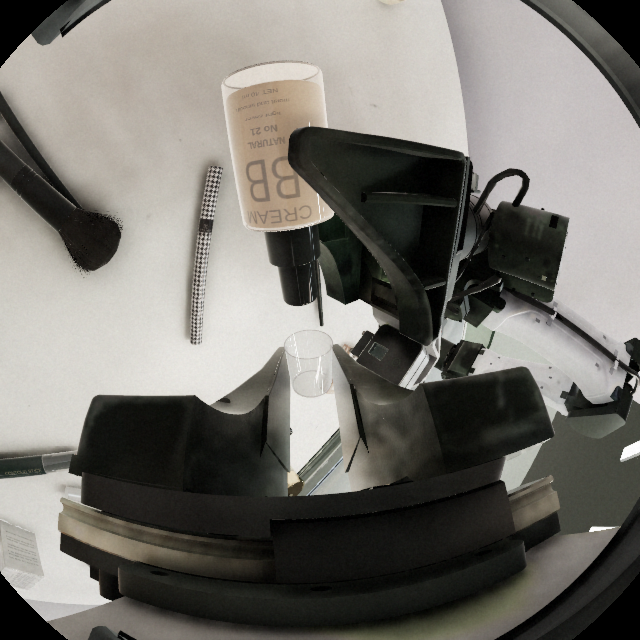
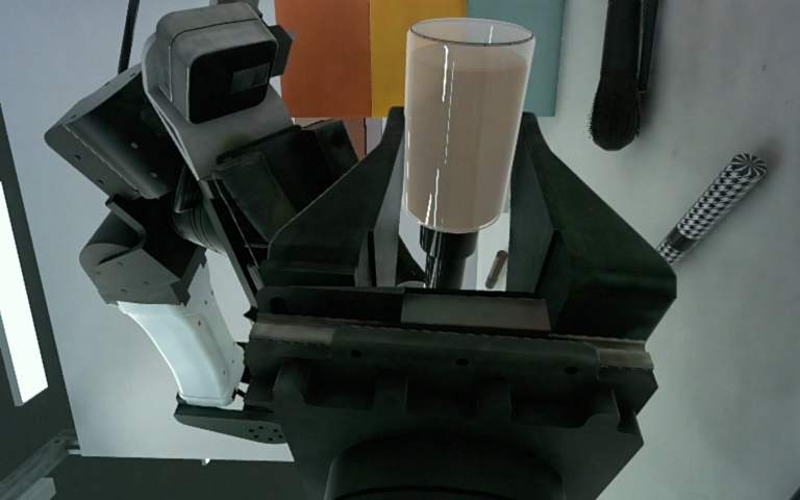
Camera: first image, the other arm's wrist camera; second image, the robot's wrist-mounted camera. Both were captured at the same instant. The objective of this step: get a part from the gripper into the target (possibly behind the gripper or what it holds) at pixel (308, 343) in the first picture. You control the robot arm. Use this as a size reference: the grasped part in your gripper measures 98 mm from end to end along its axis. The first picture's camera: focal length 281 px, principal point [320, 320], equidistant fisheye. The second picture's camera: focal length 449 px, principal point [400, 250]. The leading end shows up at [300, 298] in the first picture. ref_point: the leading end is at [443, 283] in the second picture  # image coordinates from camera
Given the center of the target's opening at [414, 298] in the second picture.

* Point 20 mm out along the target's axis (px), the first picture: [305, 304]
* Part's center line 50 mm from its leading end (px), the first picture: [285, 189]
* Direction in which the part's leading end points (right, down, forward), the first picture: [0.09, 0.82, 0.57]
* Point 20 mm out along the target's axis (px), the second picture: [416, 266]
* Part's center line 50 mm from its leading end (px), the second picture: [455, 176]
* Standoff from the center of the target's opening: 16.6 mm
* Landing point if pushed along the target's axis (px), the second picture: [440, 310]
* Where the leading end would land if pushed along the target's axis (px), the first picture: [303, 328]
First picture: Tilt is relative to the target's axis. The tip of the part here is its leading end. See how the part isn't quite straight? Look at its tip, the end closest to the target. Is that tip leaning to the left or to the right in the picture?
Right
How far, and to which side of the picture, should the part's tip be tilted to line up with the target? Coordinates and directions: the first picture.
3° to the left
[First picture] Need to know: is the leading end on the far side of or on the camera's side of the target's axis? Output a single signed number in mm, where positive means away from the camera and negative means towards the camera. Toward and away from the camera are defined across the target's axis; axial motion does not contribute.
13.0
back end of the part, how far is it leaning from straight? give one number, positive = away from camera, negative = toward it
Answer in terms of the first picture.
-3°
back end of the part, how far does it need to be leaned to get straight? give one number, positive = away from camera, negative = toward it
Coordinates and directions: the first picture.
+3°
